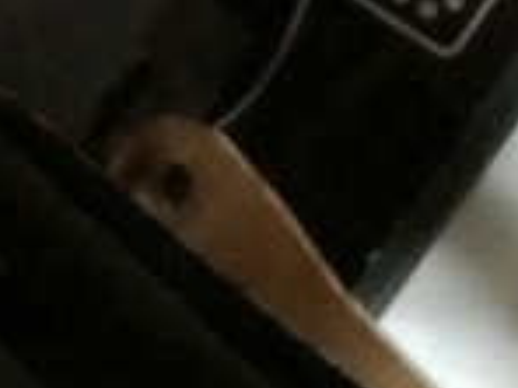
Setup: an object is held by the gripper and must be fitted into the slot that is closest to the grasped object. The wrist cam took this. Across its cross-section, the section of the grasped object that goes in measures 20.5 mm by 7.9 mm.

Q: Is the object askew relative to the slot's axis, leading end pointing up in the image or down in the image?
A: up
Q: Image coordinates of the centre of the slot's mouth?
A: (109, 120)
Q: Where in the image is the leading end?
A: (134, 137)
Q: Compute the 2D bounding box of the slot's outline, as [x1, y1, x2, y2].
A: [59, 60, 156, 176]
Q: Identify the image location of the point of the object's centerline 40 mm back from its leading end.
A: (307, 328)
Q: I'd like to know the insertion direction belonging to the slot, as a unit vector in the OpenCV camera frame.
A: [-0.81, -0.56, 0.18]
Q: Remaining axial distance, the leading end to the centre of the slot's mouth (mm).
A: 5.1 mm
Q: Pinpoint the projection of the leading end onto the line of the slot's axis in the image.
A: (134, 138)
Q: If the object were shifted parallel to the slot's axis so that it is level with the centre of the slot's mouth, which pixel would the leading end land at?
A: (109, 119)
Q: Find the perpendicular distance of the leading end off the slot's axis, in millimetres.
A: 0.5 mm
